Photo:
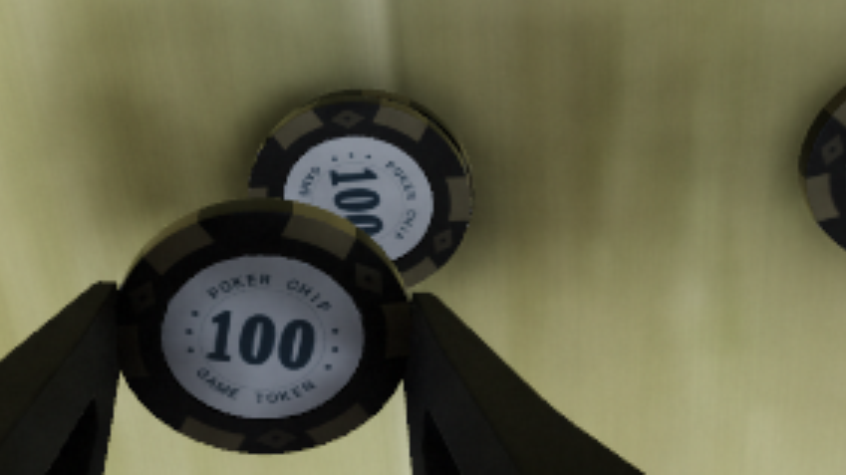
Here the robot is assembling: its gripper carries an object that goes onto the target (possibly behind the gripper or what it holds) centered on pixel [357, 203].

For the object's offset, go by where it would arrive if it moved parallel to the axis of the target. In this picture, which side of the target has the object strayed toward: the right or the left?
It has strayed toward the left.

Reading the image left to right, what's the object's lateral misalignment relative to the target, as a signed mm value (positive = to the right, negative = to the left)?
-12 mm

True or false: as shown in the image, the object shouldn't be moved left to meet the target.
True

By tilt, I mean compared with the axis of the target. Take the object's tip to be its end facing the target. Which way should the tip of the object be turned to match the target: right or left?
Right

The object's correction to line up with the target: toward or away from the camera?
Away

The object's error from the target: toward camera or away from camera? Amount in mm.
Toward camera, 2 mm.

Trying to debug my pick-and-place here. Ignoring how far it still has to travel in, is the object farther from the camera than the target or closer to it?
Closer
